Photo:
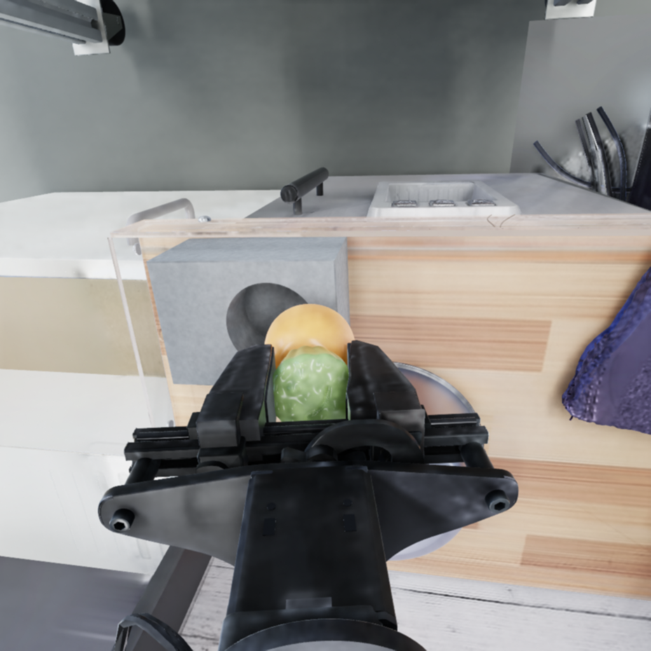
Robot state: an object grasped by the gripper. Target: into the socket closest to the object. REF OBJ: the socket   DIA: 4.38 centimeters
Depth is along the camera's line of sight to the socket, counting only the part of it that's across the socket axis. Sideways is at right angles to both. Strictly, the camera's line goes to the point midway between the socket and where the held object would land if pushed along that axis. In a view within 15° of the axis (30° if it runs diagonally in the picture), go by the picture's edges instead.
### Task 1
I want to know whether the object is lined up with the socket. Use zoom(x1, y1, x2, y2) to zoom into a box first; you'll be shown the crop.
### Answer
zoom(170, 190, 480, 500)
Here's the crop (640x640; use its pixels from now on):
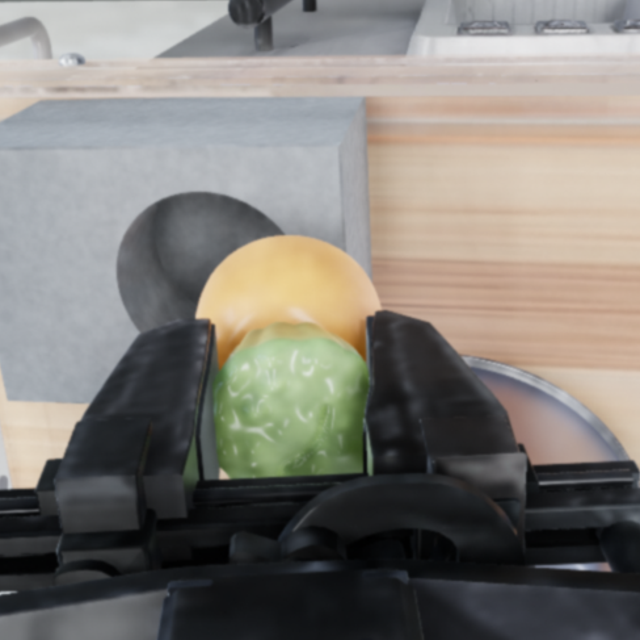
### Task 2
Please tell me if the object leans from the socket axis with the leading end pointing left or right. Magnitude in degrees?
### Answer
Left, 9 degrees
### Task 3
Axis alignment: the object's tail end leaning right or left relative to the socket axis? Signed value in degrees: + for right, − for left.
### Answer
9
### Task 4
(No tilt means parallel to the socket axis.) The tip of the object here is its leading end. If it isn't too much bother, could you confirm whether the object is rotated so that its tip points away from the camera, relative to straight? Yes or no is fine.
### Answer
Yes
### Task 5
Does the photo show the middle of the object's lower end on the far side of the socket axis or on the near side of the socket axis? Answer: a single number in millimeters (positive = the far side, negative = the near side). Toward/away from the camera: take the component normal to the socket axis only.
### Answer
-9.4
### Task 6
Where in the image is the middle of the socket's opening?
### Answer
(208, 285)
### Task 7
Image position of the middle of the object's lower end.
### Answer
(289, 318)
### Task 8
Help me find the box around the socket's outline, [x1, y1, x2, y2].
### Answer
[116, 191, 305, 371]
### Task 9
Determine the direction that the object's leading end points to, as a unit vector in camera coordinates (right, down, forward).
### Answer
[-0.04, -0.40, 0.92]
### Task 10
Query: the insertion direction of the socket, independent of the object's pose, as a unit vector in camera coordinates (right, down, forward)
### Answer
[0.15, -0.40, 0.90]
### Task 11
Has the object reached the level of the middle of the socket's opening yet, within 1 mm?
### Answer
No
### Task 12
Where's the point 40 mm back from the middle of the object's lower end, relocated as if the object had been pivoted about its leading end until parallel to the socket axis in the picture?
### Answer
(245, 423)
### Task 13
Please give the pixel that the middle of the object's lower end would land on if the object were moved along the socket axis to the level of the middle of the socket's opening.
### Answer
(300, 291)
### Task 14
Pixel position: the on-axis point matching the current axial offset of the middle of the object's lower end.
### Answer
(191, 311)
